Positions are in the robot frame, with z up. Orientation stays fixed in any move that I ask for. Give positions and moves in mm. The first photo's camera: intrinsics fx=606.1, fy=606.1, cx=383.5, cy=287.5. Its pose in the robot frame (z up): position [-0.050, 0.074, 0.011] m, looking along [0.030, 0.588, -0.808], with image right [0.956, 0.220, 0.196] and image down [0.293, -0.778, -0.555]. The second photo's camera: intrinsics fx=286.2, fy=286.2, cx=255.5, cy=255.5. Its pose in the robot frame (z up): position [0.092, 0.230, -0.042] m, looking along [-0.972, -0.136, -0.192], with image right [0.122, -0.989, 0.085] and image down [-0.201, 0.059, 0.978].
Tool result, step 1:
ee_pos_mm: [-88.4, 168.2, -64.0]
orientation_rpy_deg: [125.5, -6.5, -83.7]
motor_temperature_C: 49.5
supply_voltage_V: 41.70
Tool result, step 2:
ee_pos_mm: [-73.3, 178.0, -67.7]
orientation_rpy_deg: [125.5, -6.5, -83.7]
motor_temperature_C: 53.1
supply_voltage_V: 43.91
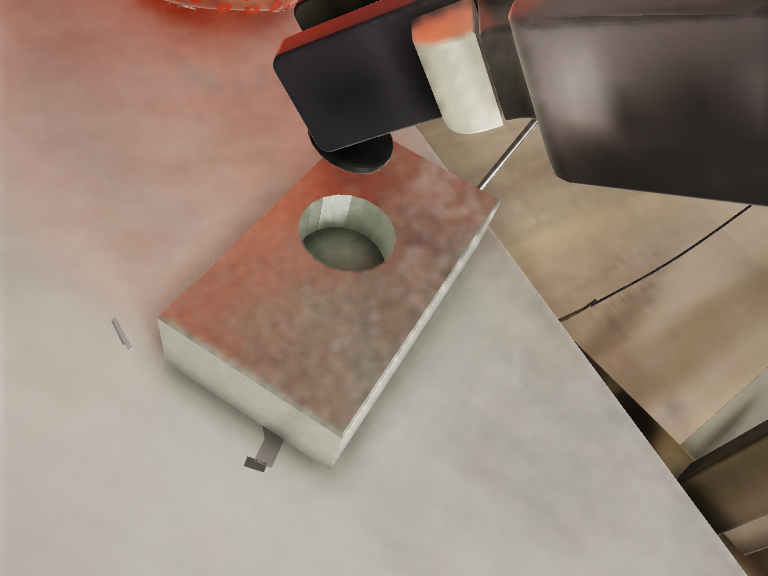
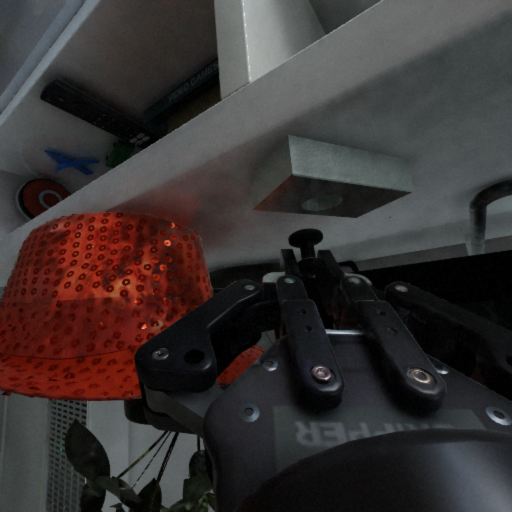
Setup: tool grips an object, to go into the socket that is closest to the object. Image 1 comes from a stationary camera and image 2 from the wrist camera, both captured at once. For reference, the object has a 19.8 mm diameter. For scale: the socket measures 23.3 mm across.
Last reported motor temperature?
53.1 C
